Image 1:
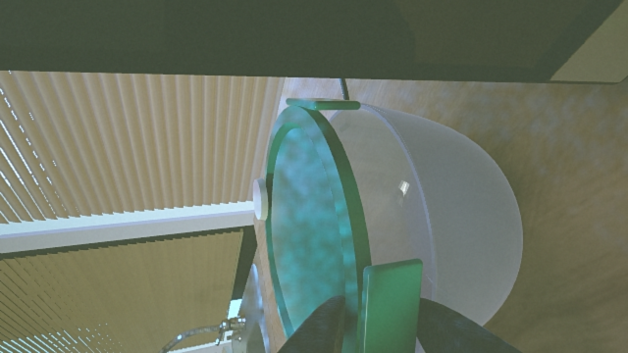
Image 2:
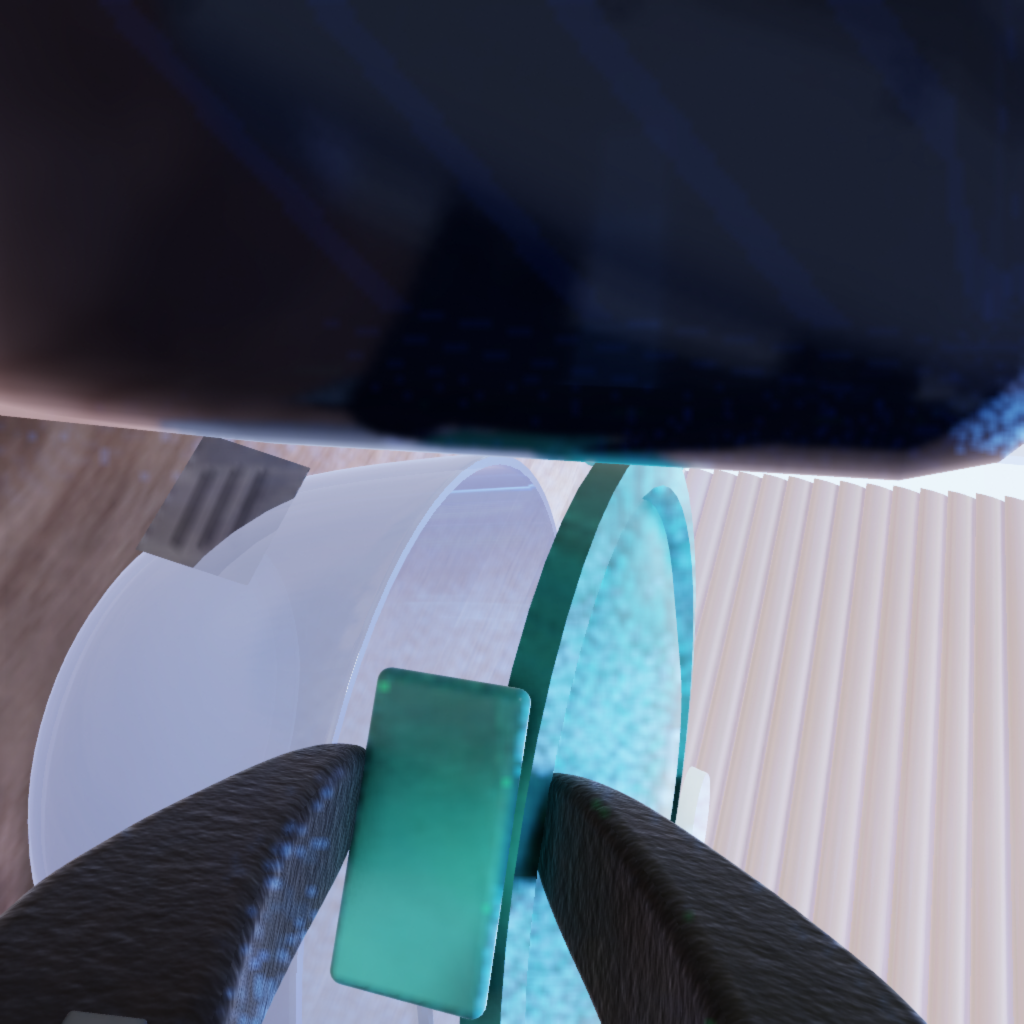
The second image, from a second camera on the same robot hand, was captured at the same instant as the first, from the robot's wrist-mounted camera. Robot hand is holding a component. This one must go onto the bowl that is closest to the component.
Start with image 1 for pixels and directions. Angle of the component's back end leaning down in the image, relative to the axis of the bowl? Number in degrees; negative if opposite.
0

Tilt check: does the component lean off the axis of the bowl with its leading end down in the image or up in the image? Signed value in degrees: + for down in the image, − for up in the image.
0

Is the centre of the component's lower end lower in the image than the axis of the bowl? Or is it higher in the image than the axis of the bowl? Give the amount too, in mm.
0.8 mm lower

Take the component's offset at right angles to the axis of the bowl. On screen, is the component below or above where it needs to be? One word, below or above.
below

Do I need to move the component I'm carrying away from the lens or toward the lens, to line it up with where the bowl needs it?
I need to move it toward the lens.

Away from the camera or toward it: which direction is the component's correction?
Toward the camera.

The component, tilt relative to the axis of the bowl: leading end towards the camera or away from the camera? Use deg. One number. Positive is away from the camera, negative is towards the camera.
1
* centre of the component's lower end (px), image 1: x=337, y=238
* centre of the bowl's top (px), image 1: x=352, y=235
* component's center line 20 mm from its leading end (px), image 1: x=302, y=243
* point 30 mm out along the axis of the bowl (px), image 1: x=298, y=242
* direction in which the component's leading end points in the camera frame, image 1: [0.94, -0.07, 0.34]
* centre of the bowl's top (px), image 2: x=469, y=798
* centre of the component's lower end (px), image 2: x=510, y=783
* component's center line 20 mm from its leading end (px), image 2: x=605, y=801
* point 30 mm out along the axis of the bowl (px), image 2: x=616, y=828
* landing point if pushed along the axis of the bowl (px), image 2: x=482, y=777
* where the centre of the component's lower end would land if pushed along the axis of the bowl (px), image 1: x=347, y=237

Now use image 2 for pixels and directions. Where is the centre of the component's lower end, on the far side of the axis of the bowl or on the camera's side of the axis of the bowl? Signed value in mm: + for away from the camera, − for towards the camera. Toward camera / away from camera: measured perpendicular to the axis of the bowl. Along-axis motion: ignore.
5.6

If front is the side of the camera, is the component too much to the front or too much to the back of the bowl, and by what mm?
Too much to the back, 5.6 mm.
